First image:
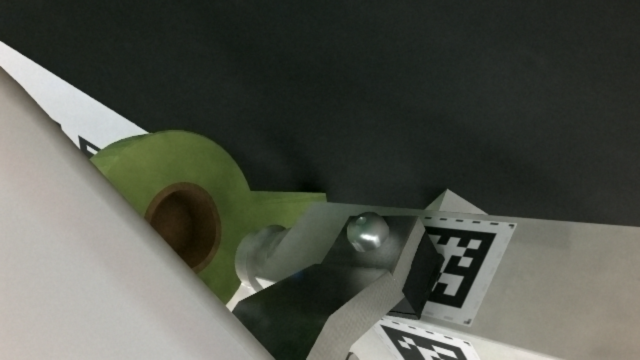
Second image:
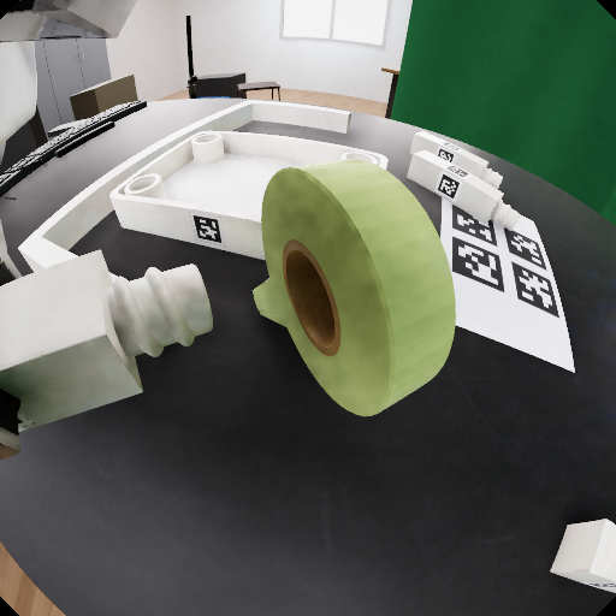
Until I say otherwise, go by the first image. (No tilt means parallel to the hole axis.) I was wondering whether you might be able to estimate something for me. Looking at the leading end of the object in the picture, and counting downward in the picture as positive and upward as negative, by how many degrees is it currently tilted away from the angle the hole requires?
-4.8°
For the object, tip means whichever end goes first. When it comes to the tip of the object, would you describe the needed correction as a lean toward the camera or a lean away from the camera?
Toward
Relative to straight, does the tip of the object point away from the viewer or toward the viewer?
away
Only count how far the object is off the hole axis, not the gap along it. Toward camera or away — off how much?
11 mm away from the camera.
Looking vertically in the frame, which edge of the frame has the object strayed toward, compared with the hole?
The bottom edge
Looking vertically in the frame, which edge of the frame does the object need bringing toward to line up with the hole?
The top edge
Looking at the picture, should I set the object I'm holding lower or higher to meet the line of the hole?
higher
